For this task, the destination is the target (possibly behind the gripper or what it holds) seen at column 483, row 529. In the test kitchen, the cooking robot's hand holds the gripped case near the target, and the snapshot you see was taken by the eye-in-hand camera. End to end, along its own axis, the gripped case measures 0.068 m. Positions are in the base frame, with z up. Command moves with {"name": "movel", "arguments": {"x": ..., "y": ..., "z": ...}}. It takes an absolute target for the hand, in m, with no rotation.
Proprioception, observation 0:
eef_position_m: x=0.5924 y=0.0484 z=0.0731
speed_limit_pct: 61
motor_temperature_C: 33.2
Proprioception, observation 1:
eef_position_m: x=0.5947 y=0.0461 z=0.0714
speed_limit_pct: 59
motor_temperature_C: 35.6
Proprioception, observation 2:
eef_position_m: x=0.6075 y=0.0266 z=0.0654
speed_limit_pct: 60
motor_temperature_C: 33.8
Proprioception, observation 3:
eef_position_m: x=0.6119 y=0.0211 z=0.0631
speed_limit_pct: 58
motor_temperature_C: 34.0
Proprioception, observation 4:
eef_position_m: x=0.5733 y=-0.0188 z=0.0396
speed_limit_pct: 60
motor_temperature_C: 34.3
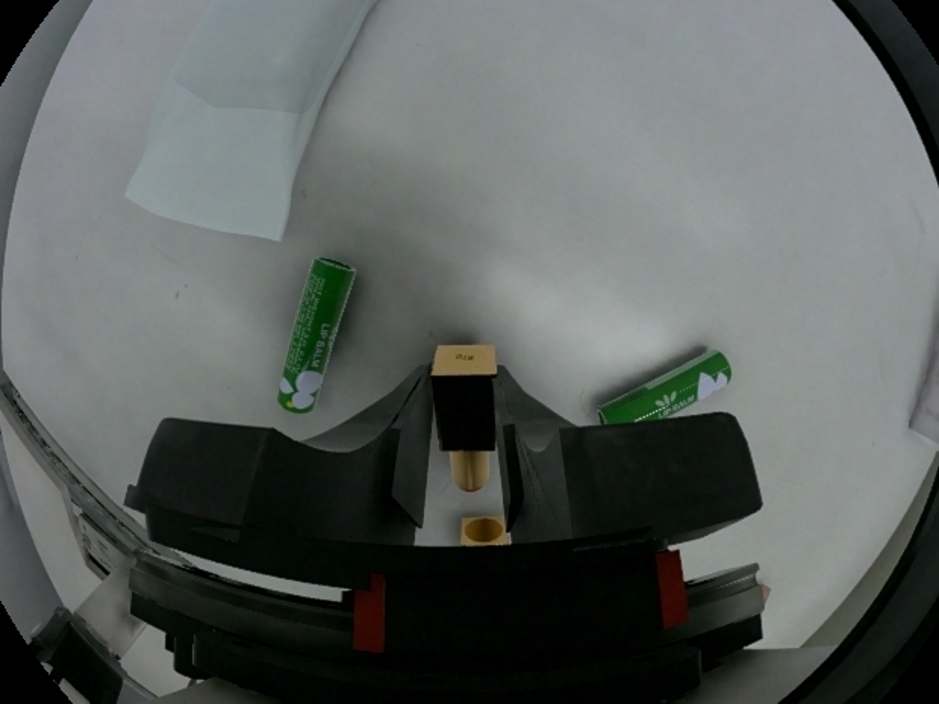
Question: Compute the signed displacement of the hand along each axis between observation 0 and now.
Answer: x=-0.0191 y=-0.0672 z=-0.0335
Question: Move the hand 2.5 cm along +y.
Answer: {"name": "movel", "arguments": {"x": 0.5733, "y": 0.0062, "z": 0.0396}}
